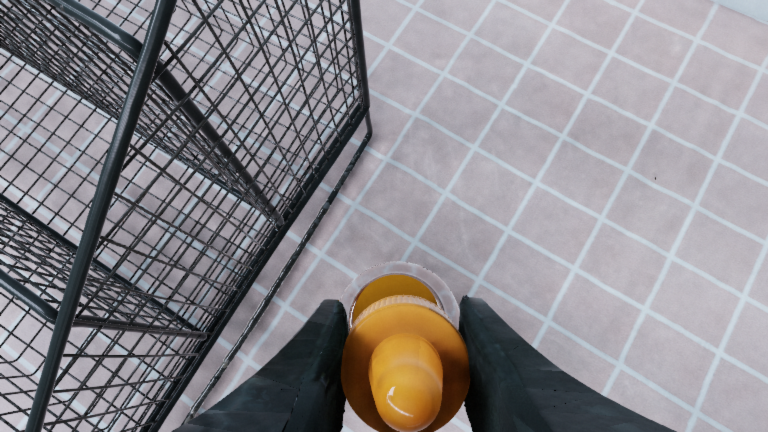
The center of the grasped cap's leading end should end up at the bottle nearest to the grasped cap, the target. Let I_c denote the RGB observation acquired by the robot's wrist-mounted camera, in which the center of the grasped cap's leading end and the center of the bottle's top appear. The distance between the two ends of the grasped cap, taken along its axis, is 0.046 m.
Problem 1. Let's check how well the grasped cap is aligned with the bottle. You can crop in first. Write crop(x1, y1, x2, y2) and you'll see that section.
crop(270, 142, 560, 432)
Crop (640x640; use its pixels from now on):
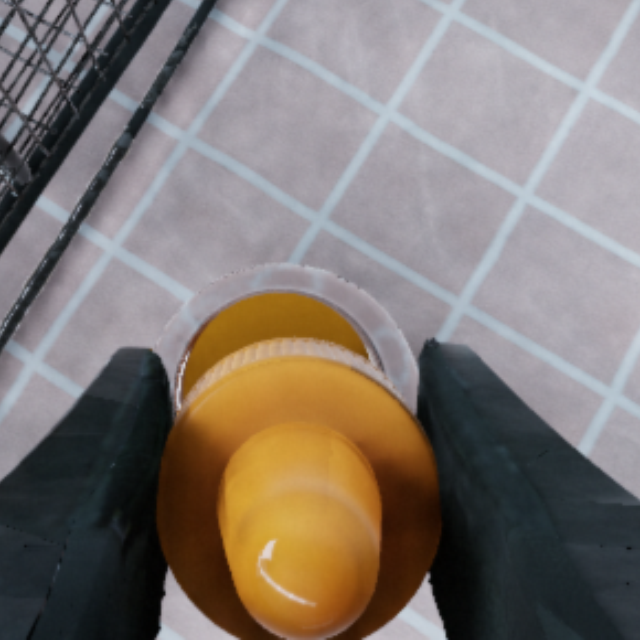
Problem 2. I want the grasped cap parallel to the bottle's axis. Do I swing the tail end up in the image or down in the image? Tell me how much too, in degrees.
up, 8.4°
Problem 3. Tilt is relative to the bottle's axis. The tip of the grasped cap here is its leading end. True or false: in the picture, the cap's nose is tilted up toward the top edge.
True
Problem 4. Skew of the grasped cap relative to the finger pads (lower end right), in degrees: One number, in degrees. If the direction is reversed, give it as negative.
0.7
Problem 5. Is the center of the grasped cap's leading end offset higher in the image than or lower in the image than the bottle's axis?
lower
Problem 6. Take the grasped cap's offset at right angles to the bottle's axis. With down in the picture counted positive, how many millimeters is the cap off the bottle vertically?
10 mm
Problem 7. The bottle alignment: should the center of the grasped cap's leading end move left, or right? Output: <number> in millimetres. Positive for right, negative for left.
-2
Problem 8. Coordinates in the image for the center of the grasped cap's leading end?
(295, 469)
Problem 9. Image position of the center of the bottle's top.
(278, 388)
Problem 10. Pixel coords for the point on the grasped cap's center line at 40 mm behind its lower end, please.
(302, 559)
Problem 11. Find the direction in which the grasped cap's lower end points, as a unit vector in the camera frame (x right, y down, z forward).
[0.03, 0.13, 0.99]
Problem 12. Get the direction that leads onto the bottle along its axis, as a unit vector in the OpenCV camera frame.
[0.04, 0.27, 0.96]
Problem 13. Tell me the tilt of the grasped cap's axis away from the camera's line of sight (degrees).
10.2°
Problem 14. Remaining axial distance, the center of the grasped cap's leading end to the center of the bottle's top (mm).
Can't tell exactly when looking along the axis: probably 0 to 10 mm. A look from the side would help.
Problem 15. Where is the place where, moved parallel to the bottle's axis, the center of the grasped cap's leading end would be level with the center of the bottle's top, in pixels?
(294, 467)
